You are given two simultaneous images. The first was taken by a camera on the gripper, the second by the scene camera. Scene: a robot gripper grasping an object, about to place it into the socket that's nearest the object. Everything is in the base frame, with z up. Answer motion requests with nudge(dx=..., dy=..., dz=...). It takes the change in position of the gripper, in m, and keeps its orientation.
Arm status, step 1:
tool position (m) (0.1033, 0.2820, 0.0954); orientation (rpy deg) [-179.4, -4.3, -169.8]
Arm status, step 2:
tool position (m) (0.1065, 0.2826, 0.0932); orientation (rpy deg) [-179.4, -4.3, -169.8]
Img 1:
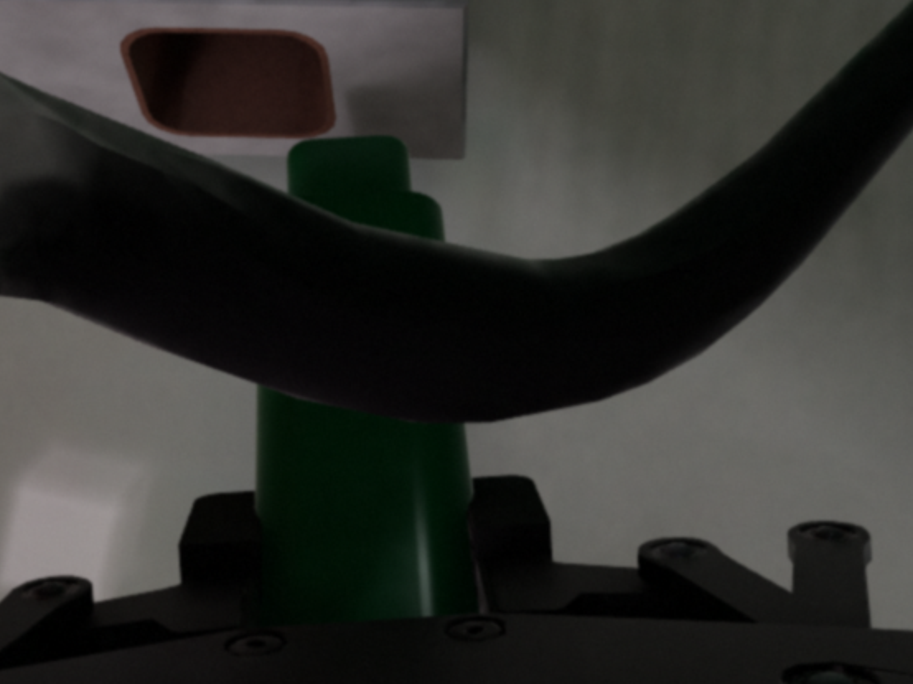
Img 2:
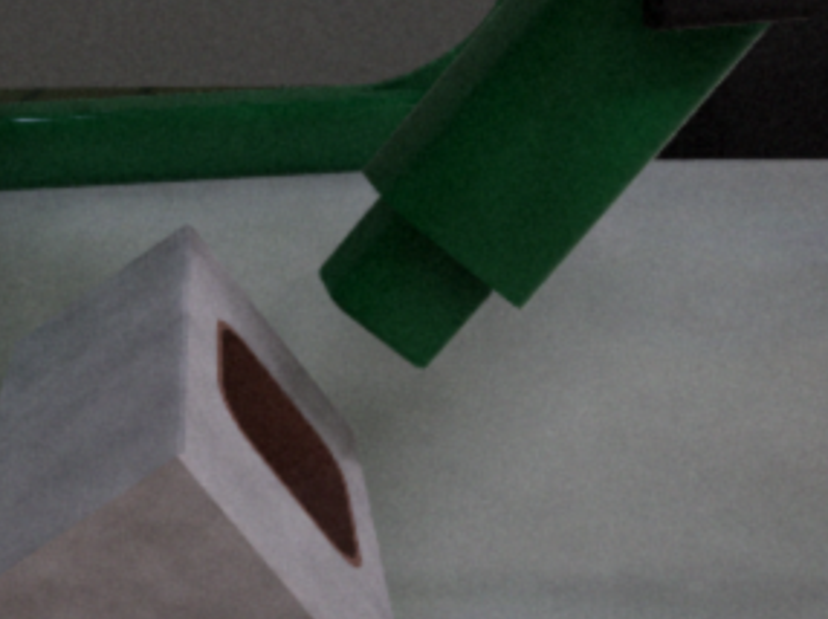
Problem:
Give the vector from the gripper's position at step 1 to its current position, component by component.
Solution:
(0.0032, 0.0006, -0.0022)

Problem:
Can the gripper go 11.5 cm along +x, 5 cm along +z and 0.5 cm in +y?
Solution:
nudge(dx=0.1150, dy=0.0050, dz=0.0500)
